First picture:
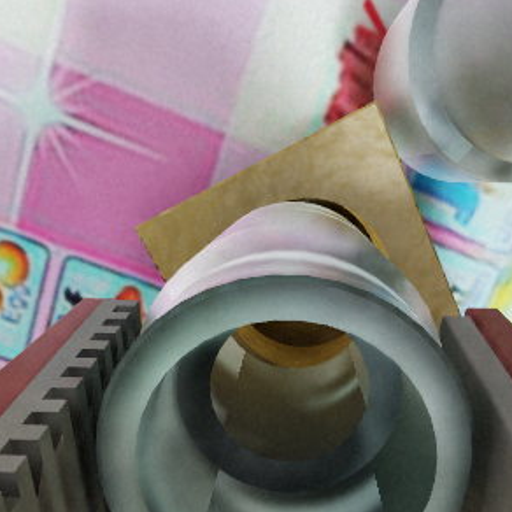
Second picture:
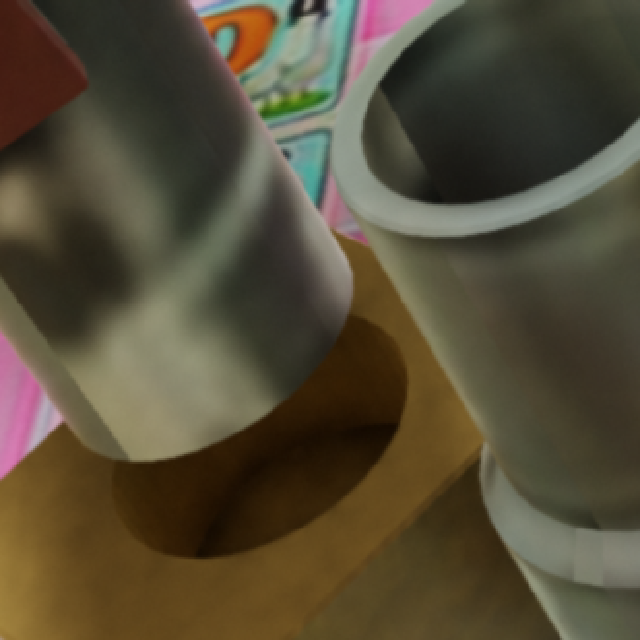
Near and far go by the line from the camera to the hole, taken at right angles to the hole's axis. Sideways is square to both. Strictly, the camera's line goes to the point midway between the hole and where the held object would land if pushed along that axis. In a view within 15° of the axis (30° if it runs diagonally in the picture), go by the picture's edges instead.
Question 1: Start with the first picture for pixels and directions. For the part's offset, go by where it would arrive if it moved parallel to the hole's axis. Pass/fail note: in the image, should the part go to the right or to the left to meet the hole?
To the right

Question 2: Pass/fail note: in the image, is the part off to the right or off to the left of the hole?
Off to the left

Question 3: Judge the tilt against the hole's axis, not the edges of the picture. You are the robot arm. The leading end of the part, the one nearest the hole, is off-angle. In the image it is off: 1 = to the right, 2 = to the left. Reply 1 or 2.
1

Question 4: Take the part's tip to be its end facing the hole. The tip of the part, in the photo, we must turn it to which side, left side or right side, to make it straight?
left

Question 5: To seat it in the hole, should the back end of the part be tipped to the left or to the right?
right
